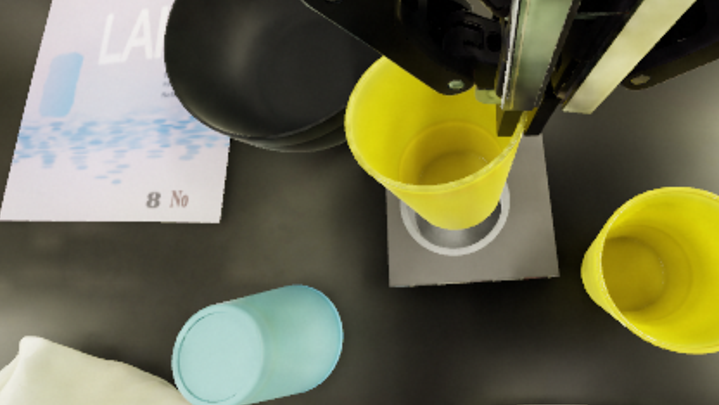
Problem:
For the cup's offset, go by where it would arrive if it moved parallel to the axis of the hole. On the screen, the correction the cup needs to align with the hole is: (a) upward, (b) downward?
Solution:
(b) downward
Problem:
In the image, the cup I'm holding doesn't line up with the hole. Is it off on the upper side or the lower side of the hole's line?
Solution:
upper
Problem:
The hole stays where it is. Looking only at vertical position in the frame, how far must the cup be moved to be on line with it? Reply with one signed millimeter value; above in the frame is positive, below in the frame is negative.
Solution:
-4.0 mm
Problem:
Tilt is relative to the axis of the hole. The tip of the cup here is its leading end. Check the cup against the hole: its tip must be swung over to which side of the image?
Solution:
Left
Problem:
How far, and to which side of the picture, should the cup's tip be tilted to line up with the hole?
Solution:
2° to the left
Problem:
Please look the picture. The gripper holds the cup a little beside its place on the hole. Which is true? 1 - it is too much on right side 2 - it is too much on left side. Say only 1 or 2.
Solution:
1
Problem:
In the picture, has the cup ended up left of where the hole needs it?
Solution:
No
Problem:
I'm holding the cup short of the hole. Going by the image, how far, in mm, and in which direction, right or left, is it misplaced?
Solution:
3.2 mm, right
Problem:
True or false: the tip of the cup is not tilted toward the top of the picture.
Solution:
True
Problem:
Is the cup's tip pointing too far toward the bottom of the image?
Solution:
Yes
